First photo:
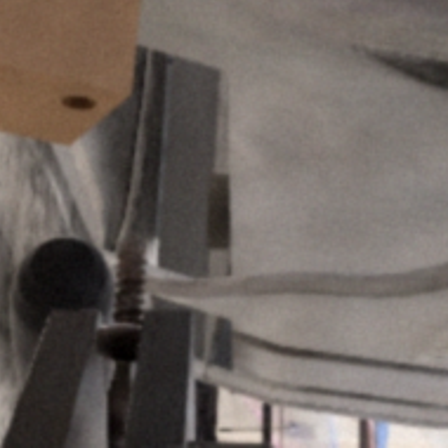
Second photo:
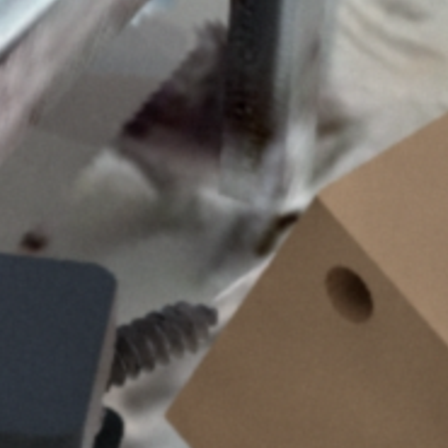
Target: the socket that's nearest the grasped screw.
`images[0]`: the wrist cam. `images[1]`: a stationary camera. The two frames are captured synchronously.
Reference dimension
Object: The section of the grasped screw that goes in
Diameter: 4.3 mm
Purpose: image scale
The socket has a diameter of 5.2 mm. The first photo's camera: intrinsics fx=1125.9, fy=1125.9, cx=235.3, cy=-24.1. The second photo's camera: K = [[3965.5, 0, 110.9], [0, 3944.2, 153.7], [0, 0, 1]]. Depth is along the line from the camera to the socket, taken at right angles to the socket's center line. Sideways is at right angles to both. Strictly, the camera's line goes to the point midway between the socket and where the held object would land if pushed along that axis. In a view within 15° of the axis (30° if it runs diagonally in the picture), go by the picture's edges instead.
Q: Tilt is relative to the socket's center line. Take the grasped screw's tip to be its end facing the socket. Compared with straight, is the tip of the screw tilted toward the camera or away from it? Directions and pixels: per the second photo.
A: The tip is tilted 4° toward the camera.
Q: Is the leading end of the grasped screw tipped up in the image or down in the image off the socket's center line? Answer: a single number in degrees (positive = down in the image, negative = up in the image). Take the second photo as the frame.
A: +7
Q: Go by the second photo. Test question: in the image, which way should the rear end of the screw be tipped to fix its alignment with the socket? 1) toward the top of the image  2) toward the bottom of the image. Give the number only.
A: 2
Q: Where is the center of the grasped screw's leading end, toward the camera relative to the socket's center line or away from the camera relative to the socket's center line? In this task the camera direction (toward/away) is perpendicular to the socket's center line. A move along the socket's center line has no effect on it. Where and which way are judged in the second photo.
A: Toward
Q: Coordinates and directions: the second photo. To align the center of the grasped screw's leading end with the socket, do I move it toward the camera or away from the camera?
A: Away
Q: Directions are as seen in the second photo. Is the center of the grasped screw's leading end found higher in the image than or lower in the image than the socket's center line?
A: Higher
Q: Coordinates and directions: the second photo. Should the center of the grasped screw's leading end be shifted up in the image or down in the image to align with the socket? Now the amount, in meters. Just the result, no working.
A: 0.0044 m down
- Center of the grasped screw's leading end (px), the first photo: (133, 236)
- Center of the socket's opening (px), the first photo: (78, 102)
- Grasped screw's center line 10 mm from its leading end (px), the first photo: (128, 305)
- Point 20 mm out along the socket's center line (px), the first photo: (62, 236)
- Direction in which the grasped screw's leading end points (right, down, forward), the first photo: [0.02, -0.80, 0.60]
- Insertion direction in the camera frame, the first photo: [0.04, -0.87, 0.48]
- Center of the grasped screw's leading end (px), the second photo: (214, 314)
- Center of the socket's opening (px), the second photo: (349, 294)
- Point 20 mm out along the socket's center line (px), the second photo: (178, 403)
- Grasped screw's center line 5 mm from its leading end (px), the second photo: (163, 337)
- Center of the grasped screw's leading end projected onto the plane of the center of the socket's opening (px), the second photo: (377, 212)
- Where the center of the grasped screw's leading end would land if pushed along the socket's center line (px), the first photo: (144, 112)
